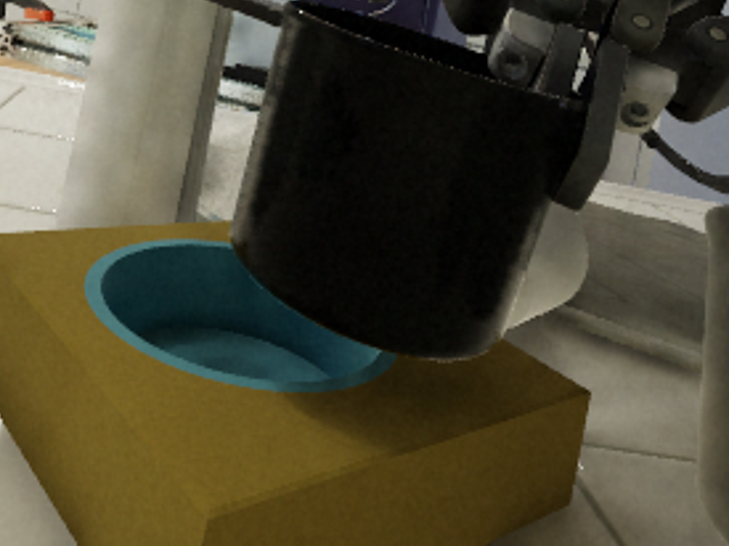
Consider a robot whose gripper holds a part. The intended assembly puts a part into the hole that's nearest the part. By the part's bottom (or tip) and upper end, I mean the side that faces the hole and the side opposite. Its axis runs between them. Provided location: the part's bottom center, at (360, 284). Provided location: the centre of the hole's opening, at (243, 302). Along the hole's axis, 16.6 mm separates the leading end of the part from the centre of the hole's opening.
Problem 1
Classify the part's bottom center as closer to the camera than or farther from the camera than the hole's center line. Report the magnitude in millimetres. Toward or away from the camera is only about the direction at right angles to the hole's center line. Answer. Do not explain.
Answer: 12.6 mm closer
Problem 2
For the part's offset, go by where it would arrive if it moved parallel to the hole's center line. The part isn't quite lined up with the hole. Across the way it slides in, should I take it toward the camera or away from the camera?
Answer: away
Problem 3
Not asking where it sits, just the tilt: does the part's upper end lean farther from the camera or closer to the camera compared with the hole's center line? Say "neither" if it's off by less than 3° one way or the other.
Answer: neither
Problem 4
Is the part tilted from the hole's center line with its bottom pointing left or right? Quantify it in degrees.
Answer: 5° left
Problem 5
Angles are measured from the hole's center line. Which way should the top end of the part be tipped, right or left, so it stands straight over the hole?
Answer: It should be tipped left.
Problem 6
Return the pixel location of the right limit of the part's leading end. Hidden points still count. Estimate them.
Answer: (494, 331)
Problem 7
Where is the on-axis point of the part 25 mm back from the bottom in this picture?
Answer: (390, 186)
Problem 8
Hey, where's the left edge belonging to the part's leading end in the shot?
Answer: (230, 238)
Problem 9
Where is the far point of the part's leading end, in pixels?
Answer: (361, 238)
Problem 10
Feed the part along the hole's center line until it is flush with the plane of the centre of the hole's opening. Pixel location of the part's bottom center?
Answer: (346, 351)
